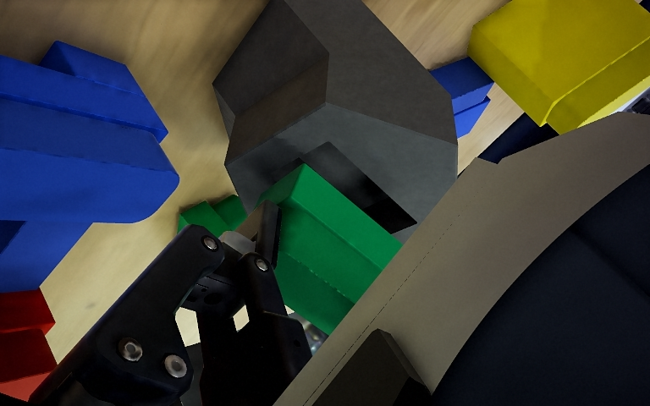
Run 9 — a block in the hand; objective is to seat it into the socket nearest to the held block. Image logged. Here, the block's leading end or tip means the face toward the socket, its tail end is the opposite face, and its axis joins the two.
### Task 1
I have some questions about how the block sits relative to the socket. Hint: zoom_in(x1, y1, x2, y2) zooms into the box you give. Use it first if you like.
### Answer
zoom_in(100, 40, 420, 360)
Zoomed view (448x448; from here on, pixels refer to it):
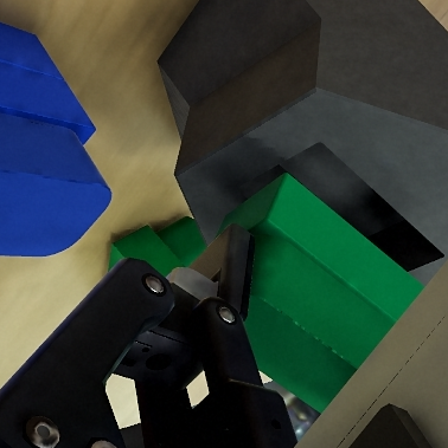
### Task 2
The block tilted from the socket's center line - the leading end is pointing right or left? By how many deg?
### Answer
12° right
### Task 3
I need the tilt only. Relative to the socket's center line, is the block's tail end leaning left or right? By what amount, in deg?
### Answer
12° left
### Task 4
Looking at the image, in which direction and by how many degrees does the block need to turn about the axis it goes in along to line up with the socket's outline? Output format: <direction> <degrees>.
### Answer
clockwise 10
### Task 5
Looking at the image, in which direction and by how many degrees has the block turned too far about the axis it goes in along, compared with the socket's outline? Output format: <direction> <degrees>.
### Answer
counterclockwise 10
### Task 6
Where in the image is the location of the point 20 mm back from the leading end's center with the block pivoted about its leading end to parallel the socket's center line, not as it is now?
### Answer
x=328, y=311
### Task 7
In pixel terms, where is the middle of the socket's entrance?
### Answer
x=345, y=223
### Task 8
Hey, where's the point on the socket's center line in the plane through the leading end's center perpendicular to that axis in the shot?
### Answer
x=343, y=257
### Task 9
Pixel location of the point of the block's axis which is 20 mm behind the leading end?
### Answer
x=315, y=307
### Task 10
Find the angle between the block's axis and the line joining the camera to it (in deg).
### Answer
50
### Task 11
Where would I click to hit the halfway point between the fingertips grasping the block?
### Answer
x=308, y=311
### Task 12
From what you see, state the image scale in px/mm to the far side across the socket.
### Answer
2.0
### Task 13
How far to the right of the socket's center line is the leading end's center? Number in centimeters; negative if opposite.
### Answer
-0.4
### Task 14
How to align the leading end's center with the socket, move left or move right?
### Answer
Right
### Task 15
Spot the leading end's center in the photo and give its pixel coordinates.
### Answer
x=331, y=257
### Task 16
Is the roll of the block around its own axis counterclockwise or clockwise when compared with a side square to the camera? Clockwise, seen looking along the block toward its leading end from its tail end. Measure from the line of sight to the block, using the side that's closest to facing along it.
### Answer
Clockwise
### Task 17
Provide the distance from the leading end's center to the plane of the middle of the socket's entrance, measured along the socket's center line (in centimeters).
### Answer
1.3
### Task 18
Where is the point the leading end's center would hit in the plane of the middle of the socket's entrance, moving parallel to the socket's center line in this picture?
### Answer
x=333, y=223
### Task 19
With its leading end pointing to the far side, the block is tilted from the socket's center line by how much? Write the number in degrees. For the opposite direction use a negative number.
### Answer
4
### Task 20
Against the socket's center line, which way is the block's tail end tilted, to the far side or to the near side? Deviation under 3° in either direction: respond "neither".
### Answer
Near side
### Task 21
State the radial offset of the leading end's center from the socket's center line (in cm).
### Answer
0.4
